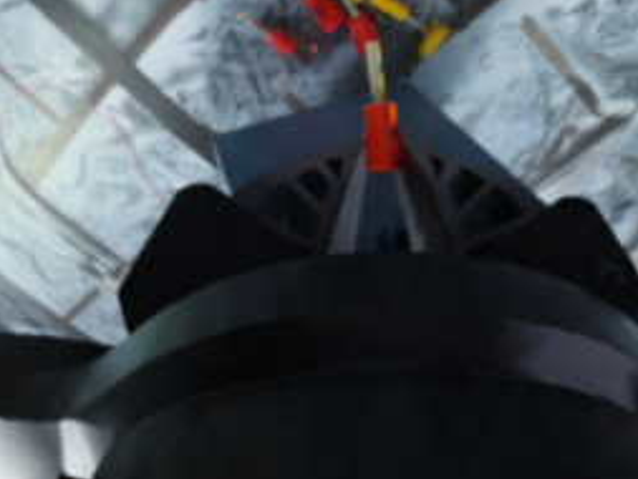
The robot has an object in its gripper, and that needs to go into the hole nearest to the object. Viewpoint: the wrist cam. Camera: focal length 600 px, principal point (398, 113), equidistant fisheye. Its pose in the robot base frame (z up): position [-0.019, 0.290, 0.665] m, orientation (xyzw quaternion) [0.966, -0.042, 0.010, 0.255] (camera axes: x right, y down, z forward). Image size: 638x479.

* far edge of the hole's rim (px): (392, 228)
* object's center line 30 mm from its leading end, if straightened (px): (374, 62)
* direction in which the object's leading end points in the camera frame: [0.09, 0.99, 0.10]
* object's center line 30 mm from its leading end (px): (375, 51)
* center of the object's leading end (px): (385, 167)
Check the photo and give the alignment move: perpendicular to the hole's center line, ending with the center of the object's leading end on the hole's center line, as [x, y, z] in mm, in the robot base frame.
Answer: [-0.1, 0.0, -2.8]
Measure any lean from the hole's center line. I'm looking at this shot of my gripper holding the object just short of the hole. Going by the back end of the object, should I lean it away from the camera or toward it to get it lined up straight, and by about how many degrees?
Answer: Toward the camera, 24°
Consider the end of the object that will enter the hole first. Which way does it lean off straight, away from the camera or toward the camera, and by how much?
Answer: Toward the camera, 24°
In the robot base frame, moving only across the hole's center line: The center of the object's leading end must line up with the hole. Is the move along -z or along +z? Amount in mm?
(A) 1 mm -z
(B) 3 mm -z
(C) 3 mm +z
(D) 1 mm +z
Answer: B
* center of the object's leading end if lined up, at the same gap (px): (385, 161)
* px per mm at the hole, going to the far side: 2.3
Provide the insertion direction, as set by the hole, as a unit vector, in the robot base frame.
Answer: [0.00, -1.00, 0.00]
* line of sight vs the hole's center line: 48°
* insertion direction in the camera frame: [0.08, 0.87, 0.49]
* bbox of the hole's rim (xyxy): [373, 227, 413, 254]
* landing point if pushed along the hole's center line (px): (394, 247)
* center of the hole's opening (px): (393, 240)
